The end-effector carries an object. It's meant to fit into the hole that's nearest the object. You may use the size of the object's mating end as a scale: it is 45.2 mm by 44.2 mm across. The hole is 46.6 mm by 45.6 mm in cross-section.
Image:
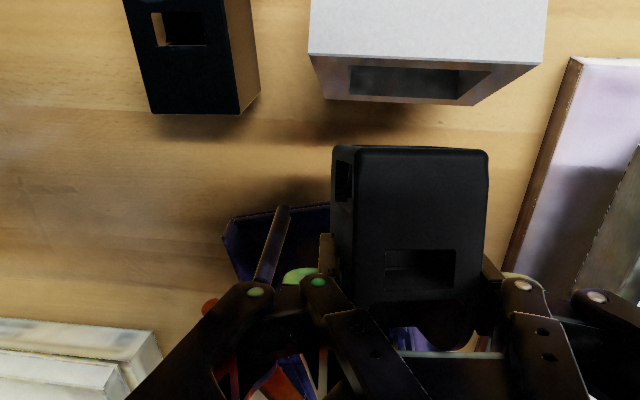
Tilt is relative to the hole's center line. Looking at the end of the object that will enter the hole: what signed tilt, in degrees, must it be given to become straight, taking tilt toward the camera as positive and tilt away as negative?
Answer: -6.2°
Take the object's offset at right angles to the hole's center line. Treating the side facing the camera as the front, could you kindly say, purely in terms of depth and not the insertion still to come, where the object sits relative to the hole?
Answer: In front of it
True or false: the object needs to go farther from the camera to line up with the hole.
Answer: True
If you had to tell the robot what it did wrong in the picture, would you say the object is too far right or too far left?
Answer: I'd say it's too far left.
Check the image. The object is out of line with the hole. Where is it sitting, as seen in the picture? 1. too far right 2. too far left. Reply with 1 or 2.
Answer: 2
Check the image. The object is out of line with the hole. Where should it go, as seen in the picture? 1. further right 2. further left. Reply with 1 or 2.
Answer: 1
